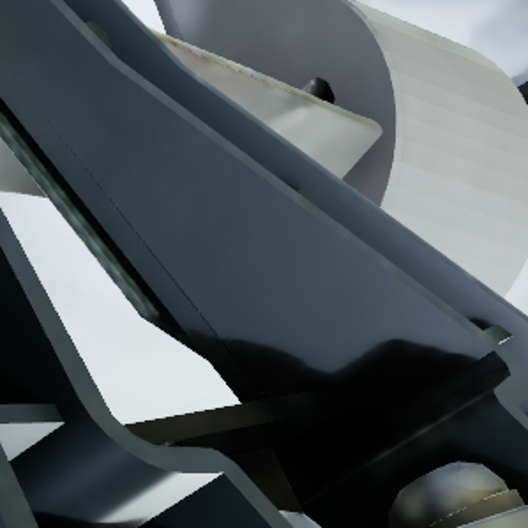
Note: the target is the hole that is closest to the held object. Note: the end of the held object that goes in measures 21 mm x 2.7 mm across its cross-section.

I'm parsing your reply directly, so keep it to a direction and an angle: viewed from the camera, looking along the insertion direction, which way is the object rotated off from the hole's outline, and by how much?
counterclockwise 12°
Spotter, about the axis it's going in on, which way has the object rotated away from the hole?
Counterclockwise
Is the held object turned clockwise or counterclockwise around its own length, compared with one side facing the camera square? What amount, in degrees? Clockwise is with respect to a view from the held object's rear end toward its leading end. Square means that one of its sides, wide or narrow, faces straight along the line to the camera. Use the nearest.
Clockwise, 29°
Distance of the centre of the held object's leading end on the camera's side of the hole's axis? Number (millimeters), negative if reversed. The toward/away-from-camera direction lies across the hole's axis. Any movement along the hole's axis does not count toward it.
+11
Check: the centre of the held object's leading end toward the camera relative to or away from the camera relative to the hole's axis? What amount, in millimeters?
Toward, 11 mm
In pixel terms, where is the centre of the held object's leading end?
(320, 195)
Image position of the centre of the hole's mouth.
(259, 146)
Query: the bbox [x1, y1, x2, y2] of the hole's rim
[186, 70, 337, 219]
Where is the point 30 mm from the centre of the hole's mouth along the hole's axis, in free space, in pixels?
(65, 85)
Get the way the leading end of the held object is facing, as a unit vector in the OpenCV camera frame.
[0.73, 0.30, 0.62]
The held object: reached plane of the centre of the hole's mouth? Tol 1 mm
Yes
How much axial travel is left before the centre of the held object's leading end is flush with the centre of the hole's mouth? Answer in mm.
1 mm
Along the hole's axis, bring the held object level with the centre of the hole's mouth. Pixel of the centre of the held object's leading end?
(325, 197)
